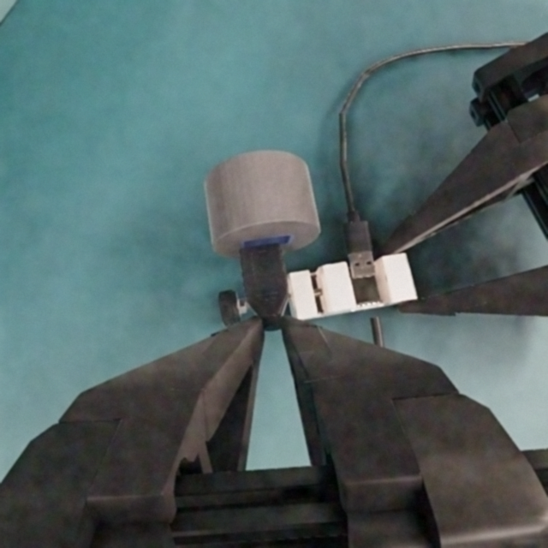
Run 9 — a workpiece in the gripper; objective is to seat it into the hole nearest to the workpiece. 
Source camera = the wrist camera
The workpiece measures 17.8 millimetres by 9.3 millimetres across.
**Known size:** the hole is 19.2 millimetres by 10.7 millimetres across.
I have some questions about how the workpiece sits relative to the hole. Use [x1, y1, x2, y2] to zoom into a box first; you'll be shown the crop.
[190, 210, 350, 370]
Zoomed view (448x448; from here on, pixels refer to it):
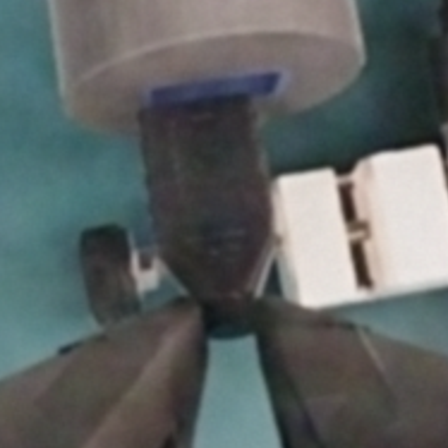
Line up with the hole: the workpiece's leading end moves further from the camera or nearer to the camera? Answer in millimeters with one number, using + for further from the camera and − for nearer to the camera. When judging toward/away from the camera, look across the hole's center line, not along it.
-3.9
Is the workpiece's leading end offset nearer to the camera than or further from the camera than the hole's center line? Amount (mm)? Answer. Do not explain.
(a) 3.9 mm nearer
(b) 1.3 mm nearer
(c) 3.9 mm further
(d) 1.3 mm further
c
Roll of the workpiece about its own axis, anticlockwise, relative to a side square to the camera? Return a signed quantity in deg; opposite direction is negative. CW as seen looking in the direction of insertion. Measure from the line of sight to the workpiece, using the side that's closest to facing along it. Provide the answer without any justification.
-2
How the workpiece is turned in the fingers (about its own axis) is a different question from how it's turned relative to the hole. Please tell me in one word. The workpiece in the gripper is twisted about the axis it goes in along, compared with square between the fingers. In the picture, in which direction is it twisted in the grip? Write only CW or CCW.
CW
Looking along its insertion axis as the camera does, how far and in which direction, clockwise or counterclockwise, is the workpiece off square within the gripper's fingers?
It's 4° clockwise off square in the fingers.
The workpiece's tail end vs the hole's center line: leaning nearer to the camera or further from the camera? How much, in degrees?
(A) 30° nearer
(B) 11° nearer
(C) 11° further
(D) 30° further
B
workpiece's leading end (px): (194, 112)
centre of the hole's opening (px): (215, 91)
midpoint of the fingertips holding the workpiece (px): (228, 320)
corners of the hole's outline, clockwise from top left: (150, 88), (282, 70), (275, 94), (152, 111)
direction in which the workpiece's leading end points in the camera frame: [-0.16, -0.90, 0.41]
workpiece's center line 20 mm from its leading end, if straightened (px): (215, 241)
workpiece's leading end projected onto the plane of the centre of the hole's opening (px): (192, 103)
